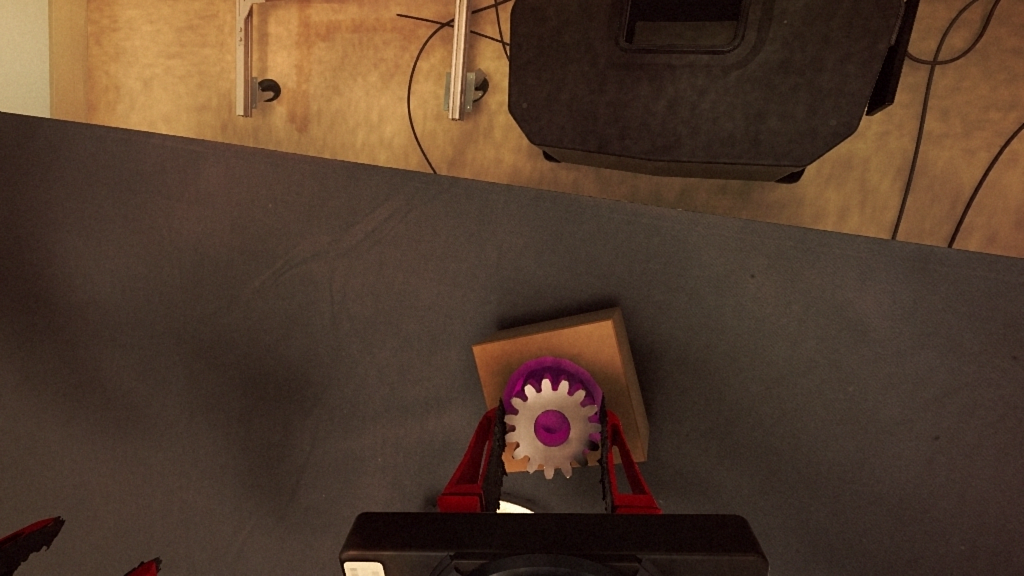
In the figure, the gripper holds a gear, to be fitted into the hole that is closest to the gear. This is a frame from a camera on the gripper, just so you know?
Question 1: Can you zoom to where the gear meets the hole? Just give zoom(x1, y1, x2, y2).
zoom(490, 320, 680, 510)
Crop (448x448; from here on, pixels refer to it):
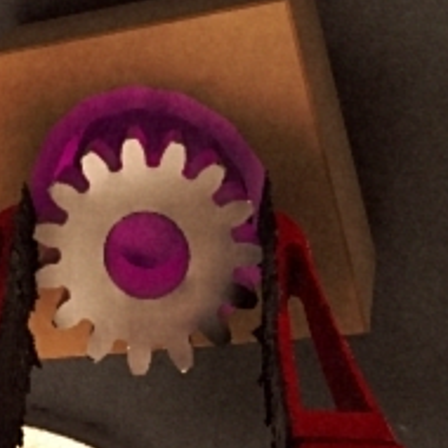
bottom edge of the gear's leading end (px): (146, 337)

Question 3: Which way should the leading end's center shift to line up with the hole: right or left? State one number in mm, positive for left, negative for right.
2

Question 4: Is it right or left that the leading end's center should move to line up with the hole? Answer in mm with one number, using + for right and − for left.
-2
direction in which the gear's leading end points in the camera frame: [0.10, 0.11, 0.99]
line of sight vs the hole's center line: 26°
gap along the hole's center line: 10 mm
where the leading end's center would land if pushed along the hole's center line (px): (159, 212)
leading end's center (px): (148, 230)

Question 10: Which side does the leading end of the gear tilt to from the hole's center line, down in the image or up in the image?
down

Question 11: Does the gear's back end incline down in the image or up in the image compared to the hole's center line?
up
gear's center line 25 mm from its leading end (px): (146, 255)

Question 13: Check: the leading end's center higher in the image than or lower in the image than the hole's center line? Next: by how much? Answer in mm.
0 mm

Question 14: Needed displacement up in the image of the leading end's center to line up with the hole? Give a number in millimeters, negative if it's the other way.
0
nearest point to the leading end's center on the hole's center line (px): (137, 227)
